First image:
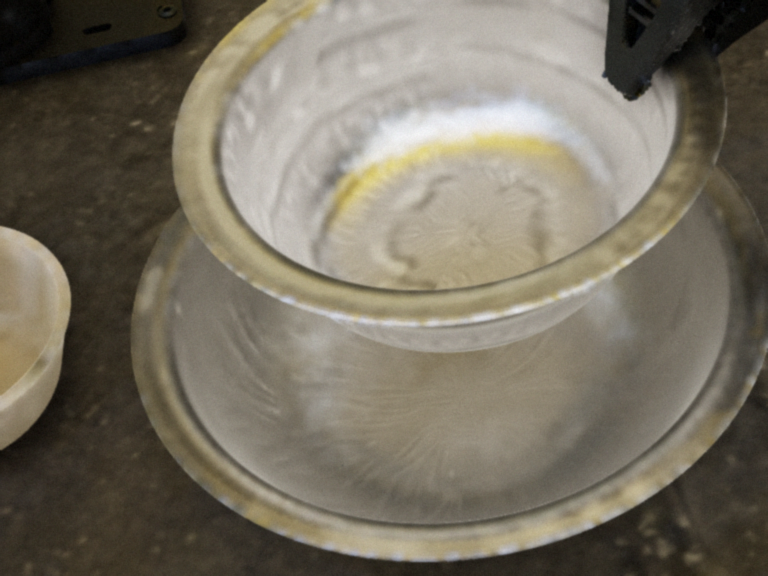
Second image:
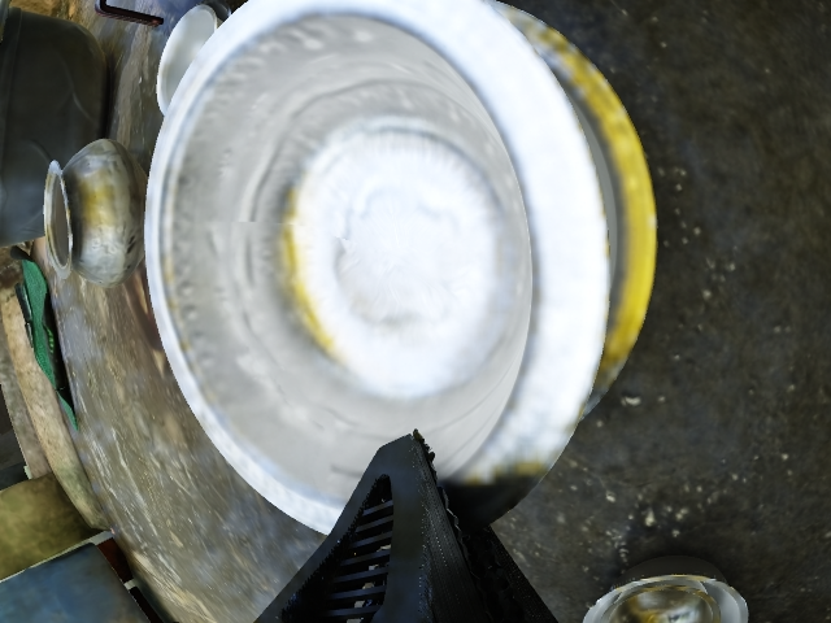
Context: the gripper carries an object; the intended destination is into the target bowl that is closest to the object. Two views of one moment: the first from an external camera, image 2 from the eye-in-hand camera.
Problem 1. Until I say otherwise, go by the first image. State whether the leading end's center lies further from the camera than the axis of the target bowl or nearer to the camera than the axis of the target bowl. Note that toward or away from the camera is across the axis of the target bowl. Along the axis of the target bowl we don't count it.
Further

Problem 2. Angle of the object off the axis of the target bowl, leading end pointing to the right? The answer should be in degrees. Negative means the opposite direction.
0.4

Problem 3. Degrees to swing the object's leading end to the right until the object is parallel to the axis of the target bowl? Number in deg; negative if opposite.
-0.4

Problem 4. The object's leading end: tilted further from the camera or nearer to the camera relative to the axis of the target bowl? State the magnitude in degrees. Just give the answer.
Further, 1.4°

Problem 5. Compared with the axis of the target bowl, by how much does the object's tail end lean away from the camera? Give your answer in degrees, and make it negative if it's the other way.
-1.4
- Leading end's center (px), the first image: [464, 237]
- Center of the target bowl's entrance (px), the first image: [442, 280]
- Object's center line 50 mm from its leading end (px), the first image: [448, 135]
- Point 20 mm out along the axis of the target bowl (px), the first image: [435, 241]
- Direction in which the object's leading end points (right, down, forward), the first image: [0.15, 0.64, 0.76]
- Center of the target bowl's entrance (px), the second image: [378, 237]
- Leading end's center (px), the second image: [394, 254]
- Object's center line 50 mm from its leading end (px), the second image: [302, 266]
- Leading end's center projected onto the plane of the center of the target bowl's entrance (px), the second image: [405, 252]
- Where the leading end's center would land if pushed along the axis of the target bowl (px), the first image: [466, 253]

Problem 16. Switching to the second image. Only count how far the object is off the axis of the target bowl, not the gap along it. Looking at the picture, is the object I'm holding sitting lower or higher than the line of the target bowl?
lower
